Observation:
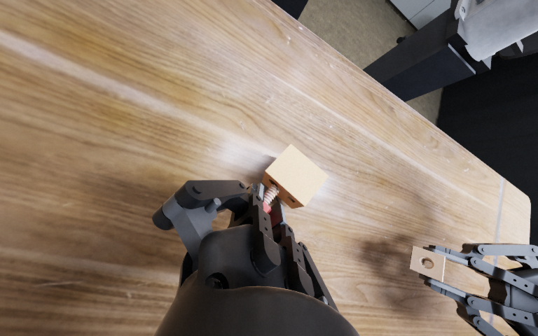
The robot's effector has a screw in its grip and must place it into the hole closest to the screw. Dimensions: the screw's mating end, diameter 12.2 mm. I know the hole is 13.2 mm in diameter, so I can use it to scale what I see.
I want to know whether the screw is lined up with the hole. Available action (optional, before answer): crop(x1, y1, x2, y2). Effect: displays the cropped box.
crop(230, 140, 330, 240)
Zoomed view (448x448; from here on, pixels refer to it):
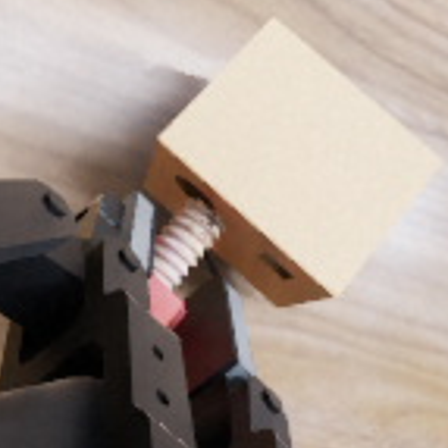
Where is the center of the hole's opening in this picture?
(194, 194)
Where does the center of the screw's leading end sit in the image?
(209, 212)
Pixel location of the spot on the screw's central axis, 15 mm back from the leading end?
(169, 257)
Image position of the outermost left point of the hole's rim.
(175, 176)
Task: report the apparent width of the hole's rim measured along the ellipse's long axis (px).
52
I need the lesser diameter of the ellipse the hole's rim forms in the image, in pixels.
12
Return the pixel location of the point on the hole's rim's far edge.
(191, 198)
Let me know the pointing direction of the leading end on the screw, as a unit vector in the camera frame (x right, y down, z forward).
[0.66, -0.70, 0.27]
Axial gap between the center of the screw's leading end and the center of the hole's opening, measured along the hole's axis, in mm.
1.1 mm
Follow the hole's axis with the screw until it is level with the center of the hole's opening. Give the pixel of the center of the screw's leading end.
(211, 209)
